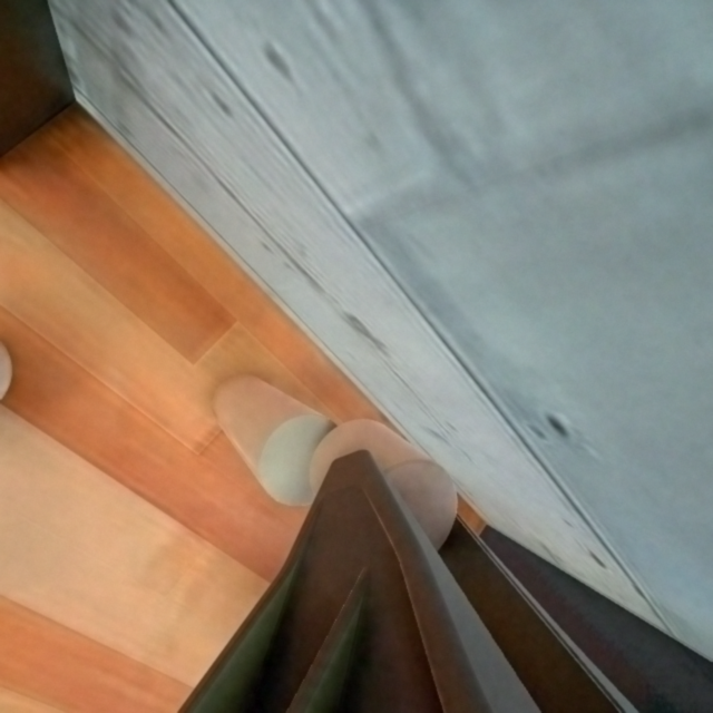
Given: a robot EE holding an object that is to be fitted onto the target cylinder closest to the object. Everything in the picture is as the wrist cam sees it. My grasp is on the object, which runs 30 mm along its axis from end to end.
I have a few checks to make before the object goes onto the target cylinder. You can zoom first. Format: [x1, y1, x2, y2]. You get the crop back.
[200, 350, 430, 580]
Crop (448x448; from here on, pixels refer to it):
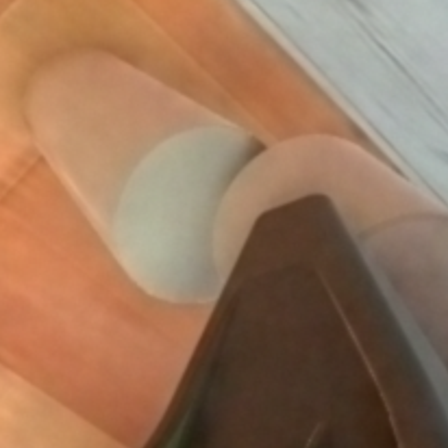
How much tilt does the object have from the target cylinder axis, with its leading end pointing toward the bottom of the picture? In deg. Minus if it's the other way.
-4.6
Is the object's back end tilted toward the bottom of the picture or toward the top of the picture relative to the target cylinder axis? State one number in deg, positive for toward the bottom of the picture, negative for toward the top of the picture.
4.6
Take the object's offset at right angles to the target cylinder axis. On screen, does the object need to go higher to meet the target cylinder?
No
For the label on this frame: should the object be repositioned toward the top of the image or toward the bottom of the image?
Bottom
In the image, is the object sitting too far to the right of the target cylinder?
Yes
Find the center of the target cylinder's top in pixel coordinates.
(205, 214)
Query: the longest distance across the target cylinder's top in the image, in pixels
192
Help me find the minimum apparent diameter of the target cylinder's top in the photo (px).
164
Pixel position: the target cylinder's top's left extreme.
(112, 230)
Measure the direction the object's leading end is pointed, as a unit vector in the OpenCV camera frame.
[-0.39, -0.18, 0.90]
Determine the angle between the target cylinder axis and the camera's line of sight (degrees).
27.8
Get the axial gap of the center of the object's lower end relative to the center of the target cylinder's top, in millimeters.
15
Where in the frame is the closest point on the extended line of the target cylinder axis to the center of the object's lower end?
(241, 247)
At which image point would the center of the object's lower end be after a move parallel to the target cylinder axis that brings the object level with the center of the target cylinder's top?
(263, 196)
